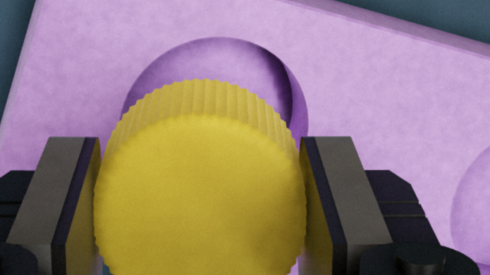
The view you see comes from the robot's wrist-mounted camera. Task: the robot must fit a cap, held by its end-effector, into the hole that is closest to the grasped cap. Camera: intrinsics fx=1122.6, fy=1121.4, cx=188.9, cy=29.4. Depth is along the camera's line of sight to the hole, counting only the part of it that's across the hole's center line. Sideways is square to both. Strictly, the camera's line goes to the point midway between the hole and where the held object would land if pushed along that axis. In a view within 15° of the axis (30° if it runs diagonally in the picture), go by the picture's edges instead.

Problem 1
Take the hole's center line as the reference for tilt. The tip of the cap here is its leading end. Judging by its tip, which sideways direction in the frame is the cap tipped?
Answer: Right

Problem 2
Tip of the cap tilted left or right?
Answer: Right

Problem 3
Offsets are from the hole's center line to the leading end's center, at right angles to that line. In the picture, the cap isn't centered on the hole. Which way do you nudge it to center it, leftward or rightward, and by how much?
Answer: Rightward, 4.8 mm

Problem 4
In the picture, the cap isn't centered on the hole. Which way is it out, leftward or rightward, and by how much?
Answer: Leftward, 4.8 mm

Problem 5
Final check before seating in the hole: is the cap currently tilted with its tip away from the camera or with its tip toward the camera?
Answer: It is tilted with its tip 6° away from the camera.

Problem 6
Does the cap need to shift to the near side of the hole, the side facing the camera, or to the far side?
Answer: far
